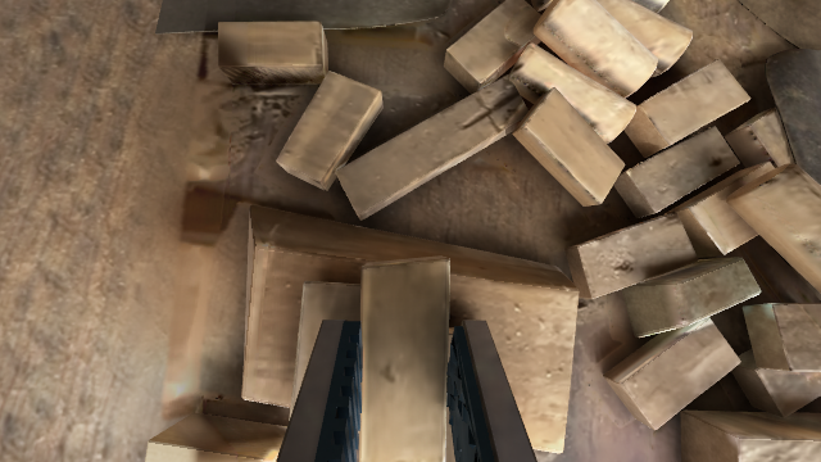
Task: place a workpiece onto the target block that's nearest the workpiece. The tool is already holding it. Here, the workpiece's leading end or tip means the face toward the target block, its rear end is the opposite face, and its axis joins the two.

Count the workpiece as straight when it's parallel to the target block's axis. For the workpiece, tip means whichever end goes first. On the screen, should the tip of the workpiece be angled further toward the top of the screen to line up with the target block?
No

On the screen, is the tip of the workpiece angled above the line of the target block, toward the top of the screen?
Yes

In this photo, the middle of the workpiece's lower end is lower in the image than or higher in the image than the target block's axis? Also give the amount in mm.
Higher, 3.6 mm

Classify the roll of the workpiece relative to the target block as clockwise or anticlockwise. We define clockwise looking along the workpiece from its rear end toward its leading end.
Anticlockwise

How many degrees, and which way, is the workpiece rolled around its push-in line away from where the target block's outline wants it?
1.7° counterclockwise.

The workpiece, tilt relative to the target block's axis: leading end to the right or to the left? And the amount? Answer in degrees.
Left, 0.9°

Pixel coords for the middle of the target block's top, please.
(334, 354)

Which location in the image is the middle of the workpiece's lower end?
(403, 345)

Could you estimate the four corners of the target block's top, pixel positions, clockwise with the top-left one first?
(302, 279), (379, 283), (370, 435), (286, 432)

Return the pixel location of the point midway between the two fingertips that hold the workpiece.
(404, 355)

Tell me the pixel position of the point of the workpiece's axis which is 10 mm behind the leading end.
(403, 359)

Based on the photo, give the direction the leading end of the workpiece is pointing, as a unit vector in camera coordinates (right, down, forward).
[-0.04, 0.02, 1.00]

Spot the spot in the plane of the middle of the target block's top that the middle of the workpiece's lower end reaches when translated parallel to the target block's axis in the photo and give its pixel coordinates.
(403, 342)

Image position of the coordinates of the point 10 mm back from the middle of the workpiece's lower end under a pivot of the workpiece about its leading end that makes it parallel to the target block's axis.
(403, 353)

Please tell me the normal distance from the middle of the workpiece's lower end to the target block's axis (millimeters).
21.2 mm
